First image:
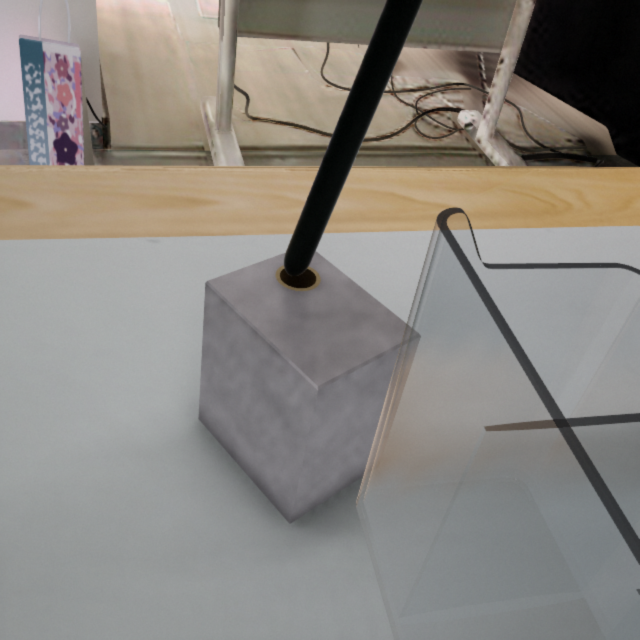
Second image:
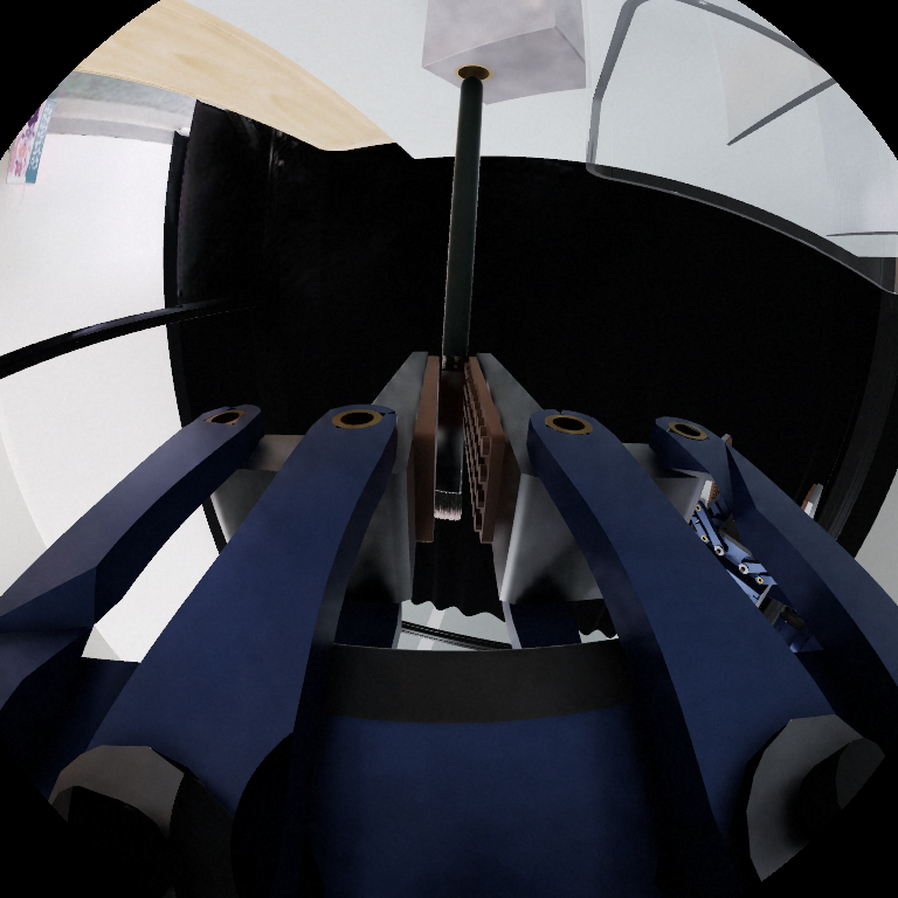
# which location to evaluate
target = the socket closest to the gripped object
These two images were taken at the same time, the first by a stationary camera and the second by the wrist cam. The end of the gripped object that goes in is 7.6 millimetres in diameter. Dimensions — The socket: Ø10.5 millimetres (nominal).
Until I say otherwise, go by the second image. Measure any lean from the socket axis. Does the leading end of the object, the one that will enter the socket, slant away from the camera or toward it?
away

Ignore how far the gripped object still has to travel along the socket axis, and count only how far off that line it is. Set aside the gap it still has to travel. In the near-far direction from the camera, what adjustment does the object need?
Move it nearer the camera.

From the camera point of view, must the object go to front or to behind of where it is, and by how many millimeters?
To front, 2.1 mm

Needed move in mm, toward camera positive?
2.1 mm
